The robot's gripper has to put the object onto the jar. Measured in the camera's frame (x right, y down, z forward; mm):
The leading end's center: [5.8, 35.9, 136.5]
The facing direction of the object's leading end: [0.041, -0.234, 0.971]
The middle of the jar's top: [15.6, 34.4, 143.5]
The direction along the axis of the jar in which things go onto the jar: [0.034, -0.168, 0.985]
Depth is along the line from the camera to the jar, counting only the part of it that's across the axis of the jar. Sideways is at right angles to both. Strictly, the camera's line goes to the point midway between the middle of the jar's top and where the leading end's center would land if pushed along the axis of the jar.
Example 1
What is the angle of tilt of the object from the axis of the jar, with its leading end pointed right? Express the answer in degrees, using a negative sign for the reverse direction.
0.8
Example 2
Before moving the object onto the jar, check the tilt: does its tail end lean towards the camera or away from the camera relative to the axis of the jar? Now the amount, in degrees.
3.8° away
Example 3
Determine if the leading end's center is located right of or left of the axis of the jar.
Left
